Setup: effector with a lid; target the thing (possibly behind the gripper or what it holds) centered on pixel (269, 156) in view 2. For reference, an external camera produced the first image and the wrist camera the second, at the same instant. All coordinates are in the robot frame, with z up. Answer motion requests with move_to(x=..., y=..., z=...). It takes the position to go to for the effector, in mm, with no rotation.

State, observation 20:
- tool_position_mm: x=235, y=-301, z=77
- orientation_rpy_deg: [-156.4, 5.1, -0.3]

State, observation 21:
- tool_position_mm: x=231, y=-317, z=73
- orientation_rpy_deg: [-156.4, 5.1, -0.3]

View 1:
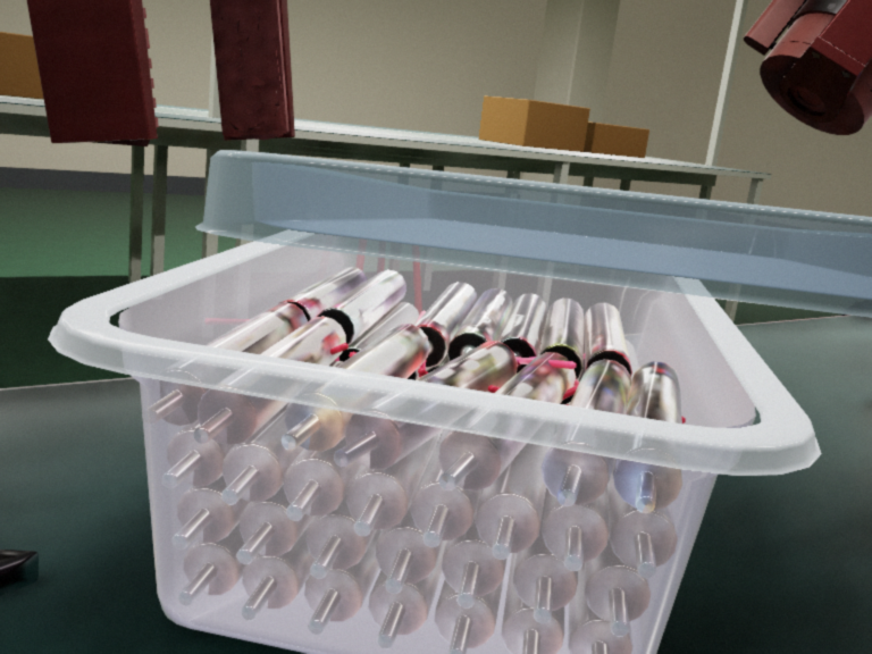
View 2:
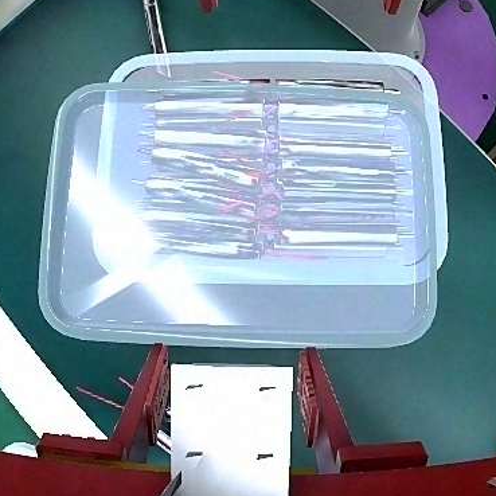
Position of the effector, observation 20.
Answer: x=235, y=-301, z=77
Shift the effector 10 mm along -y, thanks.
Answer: move_to(x=231, y=-327, z=73)
